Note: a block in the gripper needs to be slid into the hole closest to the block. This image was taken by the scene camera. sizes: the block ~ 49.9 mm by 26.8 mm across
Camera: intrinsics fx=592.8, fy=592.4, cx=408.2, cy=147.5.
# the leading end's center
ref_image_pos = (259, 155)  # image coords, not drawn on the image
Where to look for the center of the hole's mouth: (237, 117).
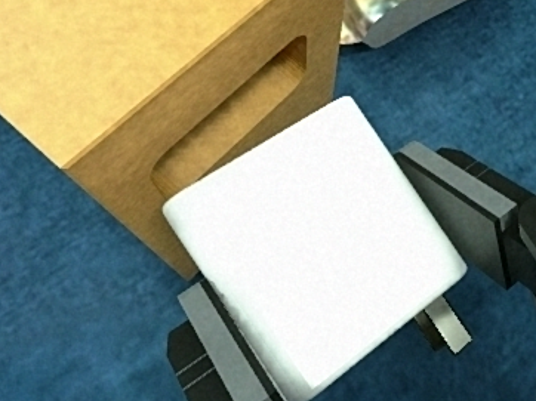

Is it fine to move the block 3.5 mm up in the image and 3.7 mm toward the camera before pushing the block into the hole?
Not yet. That move goes the wrong way. Tilt the block's tail end 15 deg up in the image and 6 deg toward the camera, pivoting on its leading end. Move the block 3.5 mm up in the image and 3.7 mm away from the camera. Then push it straight in.
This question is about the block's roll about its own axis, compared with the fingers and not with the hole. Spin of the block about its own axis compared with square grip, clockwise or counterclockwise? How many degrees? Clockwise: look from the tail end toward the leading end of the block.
clockwise, 1 deg
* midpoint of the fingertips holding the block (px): (323, 246)
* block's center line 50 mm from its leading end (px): (376, 329)
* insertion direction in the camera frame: [-0.76, -0.64, 0.10]
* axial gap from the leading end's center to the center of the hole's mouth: 11.8 mm
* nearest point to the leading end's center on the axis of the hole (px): (272, 147)
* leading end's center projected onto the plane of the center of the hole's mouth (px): (223, 124)
